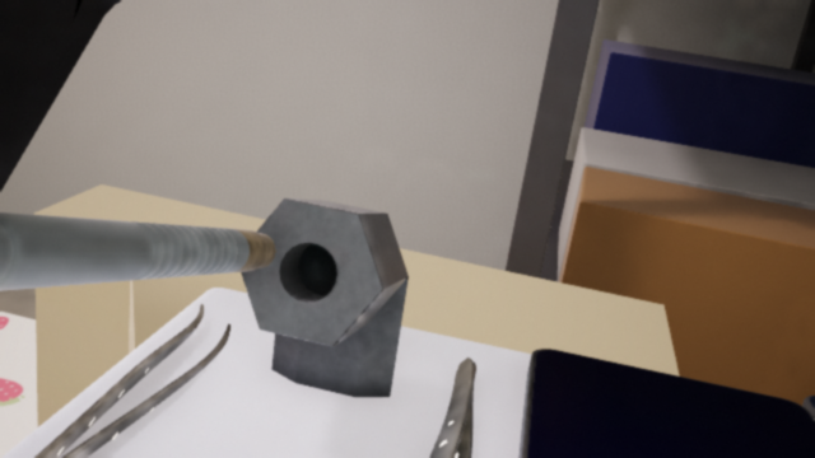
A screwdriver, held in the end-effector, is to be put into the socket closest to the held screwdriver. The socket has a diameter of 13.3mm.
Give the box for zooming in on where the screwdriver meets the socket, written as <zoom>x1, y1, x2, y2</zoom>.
<zoom>210, 150, 390, 330</zoom>
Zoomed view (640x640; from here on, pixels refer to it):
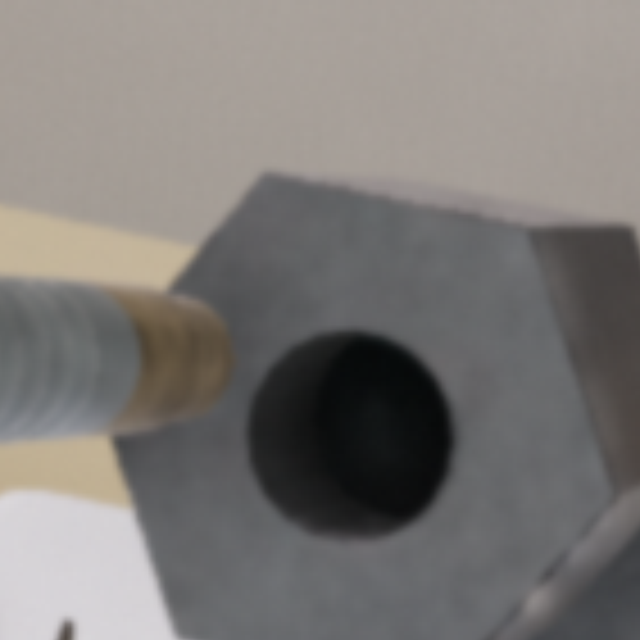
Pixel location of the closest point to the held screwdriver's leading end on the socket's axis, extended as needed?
(270, 457)
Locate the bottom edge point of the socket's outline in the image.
(370, 541)
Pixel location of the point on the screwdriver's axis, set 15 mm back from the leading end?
(85, 359)
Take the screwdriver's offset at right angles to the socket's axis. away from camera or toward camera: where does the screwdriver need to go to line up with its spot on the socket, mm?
toward camera, 4 mm
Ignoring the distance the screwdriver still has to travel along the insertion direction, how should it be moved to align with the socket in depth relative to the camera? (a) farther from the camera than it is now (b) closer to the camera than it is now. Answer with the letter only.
b
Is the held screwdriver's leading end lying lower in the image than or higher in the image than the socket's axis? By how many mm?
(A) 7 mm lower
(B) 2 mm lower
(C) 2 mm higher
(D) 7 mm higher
D
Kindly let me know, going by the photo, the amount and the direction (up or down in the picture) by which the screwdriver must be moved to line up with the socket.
Down, 7 mm
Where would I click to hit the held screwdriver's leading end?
(181, 358)
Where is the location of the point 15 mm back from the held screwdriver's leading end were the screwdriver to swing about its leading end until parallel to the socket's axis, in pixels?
(84, 372)
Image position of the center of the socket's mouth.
(349, 436)
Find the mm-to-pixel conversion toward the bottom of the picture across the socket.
15.9
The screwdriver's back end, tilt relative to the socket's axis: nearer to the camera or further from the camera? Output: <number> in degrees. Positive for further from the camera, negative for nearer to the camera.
-1
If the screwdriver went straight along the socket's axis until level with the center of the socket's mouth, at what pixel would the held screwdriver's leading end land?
(268, 346)
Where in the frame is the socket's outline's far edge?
(248, 456)
